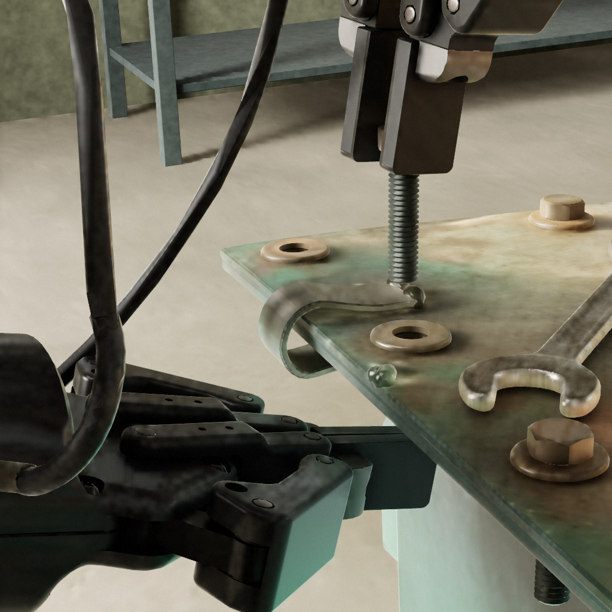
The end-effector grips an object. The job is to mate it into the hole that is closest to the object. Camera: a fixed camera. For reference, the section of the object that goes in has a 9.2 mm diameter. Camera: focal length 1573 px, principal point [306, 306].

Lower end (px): [402, 279]
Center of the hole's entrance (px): [410, 332]
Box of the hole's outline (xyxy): [392, 326, 429, 339]
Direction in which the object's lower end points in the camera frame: [0.01, 0.94, 0.35]
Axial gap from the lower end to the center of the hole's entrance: 13 mm
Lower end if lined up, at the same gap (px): [411, 290]
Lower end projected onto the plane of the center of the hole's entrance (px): [402, 321]
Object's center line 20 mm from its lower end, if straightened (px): [404, 215]
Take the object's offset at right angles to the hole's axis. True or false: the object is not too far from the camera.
False
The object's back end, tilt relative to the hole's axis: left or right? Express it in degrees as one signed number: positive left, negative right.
0
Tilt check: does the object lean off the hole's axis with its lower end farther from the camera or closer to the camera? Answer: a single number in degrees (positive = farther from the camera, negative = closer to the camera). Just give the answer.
1
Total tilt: 1 degree
